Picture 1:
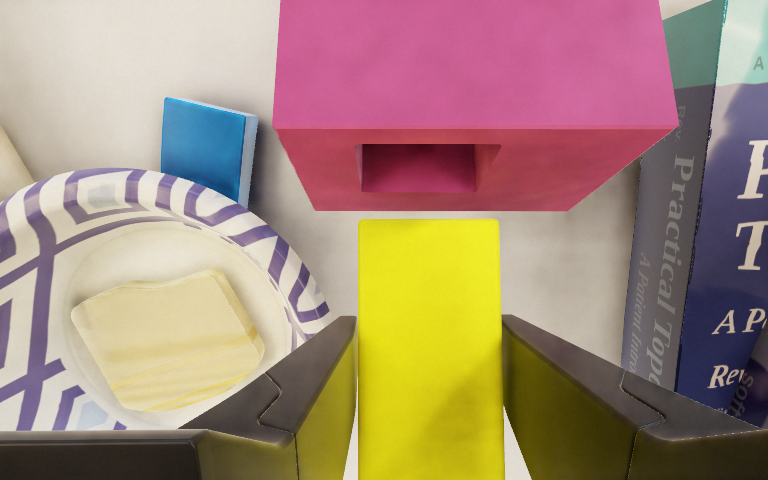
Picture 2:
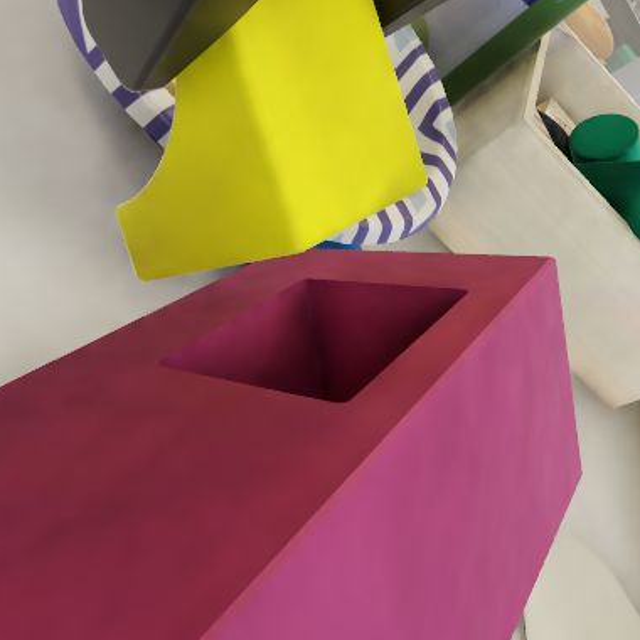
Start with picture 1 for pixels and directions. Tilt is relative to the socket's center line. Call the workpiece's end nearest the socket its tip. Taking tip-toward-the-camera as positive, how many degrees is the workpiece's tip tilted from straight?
10 degrees
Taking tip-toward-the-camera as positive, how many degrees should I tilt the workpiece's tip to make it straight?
-10 degrees
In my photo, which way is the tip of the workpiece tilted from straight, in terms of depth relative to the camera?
Toward the camera
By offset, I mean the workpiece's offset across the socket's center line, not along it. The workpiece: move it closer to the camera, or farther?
Closer
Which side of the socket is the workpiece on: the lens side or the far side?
the far side
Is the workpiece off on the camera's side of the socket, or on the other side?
the other side
